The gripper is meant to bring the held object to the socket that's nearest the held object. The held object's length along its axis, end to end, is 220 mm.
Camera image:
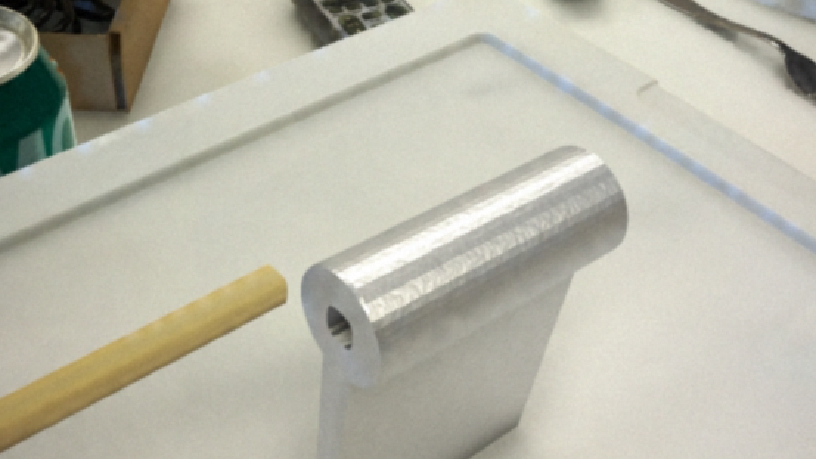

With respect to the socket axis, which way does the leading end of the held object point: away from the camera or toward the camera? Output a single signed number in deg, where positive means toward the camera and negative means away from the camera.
-2
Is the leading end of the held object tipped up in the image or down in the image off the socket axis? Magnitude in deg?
up, 1°
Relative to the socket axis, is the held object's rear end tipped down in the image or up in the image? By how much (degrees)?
down, 1°
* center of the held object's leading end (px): [277, 283]
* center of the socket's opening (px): [339, 327]
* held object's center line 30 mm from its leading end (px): [79, 384]
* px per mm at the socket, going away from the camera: 3.1
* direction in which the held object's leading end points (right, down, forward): [0.76, -0.40, 0.51]
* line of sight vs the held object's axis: 64°
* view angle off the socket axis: 64°
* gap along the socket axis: 6 mm
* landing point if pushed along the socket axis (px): [313, 265]
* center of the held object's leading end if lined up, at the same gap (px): [304, 346]
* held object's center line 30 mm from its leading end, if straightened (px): [75, 380]
